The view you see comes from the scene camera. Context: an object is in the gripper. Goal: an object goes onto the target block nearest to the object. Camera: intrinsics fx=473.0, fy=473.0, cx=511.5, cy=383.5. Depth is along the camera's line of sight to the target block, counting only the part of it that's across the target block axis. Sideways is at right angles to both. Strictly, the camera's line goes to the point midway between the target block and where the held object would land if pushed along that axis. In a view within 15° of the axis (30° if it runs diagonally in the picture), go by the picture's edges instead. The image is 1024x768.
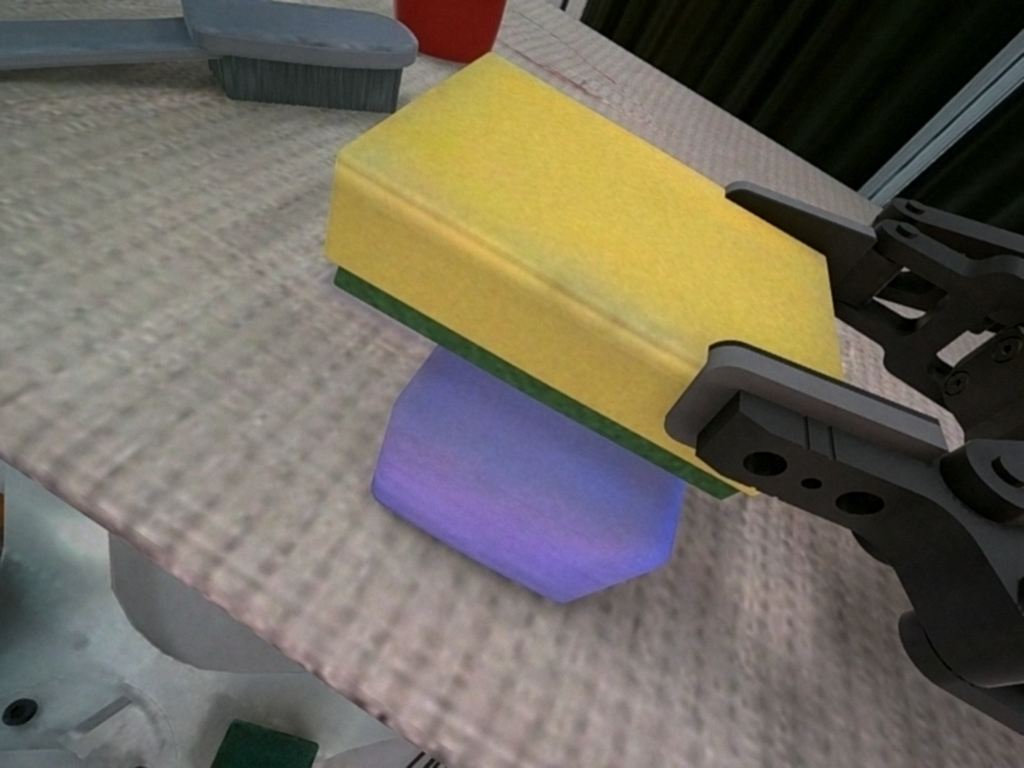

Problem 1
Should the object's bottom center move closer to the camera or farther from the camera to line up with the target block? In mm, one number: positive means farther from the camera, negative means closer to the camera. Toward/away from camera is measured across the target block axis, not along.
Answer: -11
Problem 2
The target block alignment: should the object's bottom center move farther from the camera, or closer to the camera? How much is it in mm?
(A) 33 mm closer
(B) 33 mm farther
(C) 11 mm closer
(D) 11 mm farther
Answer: C
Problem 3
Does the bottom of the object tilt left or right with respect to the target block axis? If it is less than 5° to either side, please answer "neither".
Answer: neither
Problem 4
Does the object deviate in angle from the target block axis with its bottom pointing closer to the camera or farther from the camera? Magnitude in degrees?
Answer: 1.2° farther
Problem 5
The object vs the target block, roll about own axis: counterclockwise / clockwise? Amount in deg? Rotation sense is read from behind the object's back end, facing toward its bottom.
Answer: 2.5° counterclockwise
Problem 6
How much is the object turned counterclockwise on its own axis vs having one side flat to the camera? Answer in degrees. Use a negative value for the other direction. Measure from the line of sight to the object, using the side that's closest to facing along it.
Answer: 5.2
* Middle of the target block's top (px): [578, 382]
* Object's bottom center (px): [571, 305]
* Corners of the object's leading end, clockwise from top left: [324, 282], [460, 160], [736, 320], [723, 505]
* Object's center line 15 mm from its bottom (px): [599, 262]
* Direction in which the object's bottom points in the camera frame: [-0.34, 0.54, 0.76]
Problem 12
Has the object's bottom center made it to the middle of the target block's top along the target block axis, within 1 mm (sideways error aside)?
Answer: No
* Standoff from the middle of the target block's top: 10 mm
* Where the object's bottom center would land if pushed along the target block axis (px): [554, 331]
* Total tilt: 1.4°
